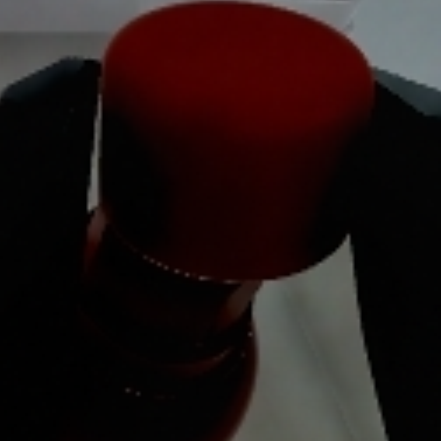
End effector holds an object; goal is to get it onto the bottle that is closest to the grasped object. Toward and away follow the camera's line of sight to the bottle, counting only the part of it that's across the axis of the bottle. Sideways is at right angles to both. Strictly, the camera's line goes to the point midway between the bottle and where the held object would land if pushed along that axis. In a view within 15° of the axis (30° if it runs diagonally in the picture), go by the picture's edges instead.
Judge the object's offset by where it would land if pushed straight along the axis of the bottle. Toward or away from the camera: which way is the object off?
Toward the camera

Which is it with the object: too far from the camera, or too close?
Too close to the camera, 5.5 mm.

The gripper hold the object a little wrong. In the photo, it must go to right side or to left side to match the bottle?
Left side

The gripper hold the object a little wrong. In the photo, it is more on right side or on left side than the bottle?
Right side

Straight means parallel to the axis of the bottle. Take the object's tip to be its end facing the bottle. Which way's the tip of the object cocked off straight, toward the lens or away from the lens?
Toward

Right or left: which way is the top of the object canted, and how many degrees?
Left, 19 degrees
